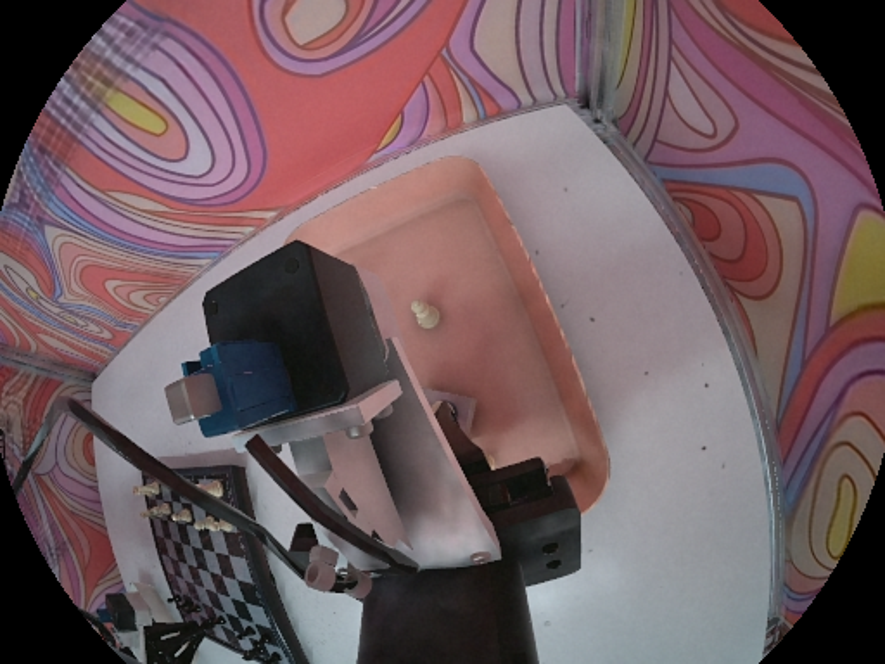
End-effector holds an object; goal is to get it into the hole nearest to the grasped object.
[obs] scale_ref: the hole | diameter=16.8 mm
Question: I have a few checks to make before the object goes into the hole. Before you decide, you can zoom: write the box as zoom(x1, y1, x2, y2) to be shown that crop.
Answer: zoom(350, 300, 530, 480)
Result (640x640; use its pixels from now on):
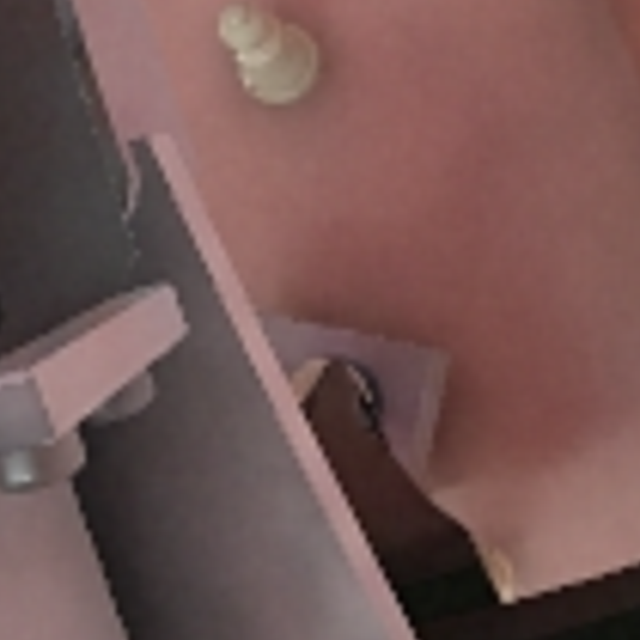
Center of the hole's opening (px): [336, 401]
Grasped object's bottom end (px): [327, 400]
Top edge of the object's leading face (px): [325, 358]
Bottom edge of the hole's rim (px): [336, 448]
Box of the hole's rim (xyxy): [292, 356, 382, 447]
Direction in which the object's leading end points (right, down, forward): [0.14, 0.04, 0.99]

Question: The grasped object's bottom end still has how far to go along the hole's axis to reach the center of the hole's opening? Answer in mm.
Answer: Unclear when looking along the axis: about 0 to 19 mm. A look from the side would help.
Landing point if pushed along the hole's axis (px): [333, 400]

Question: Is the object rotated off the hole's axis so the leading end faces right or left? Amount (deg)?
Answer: Hard to tell from this view: somewhere between 63° left and 9° right. I'd look again from closer, or from another side.

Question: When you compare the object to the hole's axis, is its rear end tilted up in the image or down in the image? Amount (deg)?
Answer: Can't tell exactly from this view: somewhere between 1° down and 74° down. I'd look again from closer, or from another side.
